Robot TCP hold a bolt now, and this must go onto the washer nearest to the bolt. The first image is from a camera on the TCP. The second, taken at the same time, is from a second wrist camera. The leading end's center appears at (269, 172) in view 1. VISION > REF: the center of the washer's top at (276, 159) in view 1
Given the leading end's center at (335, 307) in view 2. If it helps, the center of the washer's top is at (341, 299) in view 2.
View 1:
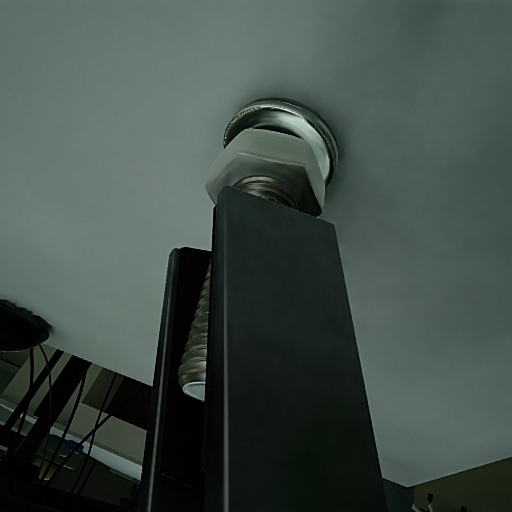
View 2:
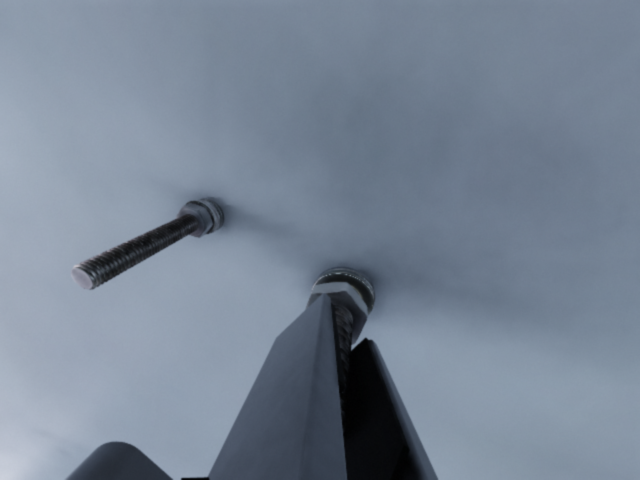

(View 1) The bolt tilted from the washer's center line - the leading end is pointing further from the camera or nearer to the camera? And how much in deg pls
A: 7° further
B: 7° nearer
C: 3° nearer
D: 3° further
D

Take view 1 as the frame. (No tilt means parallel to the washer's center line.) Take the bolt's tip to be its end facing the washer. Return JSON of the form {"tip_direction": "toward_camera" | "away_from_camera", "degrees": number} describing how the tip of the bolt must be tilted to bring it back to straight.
{"tip_direction": "toward_camera", "degrees": 3}

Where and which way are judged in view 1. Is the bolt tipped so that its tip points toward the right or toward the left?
Its tip points toward the left.

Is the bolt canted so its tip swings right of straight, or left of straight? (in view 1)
Left

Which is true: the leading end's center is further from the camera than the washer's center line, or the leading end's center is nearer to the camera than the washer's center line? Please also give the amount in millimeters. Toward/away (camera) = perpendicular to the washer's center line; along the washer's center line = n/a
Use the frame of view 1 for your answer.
2.4 mm nearer

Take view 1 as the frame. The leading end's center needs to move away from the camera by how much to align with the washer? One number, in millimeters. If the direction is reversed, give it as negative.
2.4
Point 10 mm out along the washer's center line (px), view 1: (265, 180)
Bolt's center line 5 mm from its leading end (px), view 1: (267, 184)
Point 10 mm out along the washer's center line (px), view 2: (339, 311)
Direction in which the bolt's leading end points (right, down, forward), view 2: [0.16, -0.24, 0.96]
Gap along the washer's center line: 8.8 mm
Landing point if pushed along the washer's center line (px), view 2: (337, 297)
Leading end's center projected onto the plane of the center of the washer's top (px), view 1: (278, 154)

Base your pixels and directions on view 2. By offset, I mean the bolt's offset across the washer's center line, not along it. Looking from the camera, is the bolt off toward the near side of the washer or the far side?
Near side

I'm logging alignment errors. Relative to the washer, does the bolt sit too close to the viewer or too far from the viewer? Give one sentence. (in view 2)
It sits too close to the viewer.
